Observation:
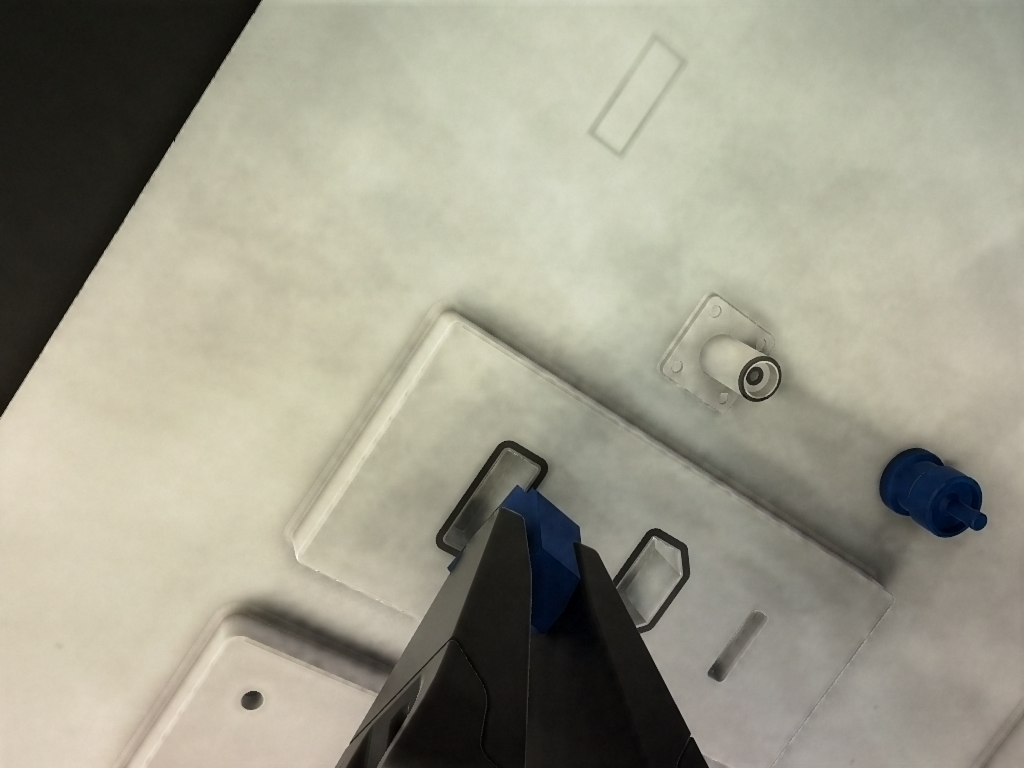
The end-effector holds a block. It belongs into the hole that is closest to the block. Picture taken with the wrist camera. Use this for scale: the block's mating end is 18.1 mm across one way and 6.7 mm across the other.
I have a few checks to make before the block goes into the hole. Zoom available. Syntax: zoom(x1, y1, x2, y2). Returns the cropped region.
zoom(300, 400, 620, 720)
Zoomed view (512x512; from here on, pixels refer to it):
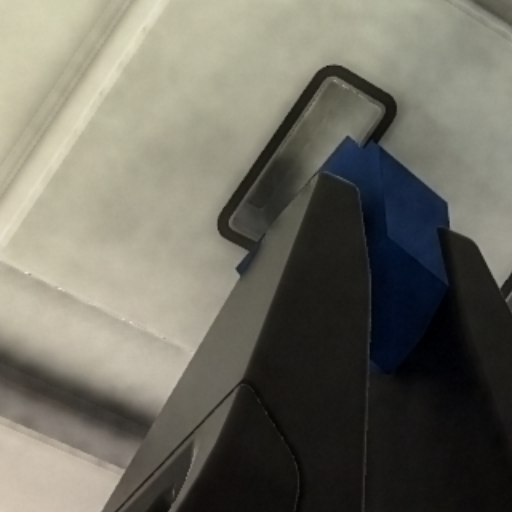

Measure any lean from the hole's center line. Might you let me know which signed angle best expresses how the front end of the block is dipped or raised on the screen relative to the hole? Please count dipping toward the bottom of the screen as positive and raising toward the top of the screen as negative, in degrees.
+9°

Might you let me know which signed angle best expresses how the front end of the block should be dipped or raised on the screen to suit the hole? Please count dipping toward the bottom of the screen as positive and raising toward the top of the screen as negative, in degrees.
-9°

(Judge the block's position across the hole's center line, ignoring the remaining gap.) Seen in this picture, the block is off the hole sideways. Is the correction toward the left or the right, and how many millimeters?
Toward the right, 2.1 mm

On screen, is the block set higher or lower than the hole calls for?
lower

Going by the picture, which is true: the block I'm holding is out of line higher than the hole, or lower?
lower

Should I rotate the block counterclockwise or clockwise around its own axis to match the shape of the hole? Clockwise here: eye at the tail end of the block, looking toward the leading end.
counterclockwise
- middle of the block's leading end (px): (314, 220)
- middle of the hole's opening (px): (307, 166)
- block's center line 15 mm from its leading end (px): (355, 267)
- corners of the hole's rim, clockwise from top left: (330, 78), (383, 109), (285, 252), (230, 223)
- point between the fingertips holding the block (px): (355, 230)
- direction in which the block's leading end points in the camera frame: [-0.27, -0.15, 0.95]
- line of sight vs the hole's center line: 29°
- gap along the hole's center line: 9.9 mm
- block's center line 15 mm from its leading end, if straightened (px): (357, 288)
